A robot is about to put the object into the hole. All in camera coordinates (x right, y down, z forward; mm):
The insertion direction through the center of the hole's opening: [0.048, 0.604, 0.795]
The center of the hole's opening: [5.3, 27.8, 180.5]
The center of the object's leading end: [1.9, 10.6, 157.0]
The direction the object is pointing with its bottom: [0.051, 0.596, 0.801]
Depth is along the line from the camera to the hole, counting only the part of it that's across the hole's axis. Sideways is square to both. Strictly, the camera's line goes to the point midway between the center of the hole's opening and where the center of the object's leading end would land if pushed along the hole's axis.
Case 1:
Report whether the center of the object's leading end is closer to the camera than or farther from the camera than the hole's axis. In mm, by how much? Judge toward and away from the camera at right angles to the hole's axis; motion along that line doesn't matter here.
0.5 mm closer
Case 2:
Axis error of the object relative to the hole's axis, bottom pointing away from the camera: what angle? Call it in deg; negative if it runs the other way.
1
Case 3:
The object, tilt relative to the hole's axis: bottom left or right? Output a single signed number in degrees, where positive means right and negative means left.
0
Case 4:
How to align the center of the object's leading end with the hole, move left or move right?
right
